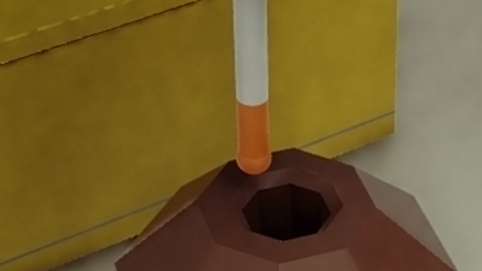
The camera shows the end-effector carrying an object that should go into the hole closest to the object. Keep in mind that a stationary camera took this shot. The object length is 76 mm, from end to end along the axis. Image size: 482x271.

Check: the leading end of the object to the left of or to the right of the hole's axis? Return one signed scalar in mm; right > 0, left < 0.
-4.0
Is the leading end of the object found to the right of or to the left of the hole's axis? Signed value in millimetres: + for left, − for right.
4.0
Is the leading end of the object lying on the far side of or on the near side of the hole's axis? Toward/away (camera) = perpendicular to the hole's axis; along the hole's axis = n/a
Far side
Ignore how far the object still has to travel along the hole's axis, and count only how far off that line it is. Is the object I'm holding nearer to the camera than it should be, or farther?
It's farther than it should be.
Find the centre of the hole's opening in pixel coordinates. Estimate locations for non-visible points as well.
(286, 203)
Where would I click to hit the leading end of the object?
(254, 170)
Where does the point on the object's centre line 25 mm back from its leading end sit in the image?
(250, 9)
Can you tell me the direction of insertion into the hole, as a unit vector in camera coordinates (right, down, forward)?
[-0.07, 0.72, 0.69]
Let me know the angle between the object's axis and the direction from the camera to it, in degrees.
52°
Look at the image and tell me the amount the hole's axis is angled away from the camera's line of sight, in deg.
50°
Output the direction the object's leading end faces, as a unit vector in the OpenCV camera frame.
[-0.09, 0.73, 0.67]
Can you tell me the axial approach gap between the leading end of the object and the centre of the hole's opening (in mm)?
2.9 mm
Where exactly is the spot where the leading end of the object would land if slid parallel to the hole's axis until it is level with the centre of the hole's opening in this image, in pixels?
(255, 187)
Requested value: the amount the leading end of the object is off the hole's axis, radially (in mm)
5.4 mm
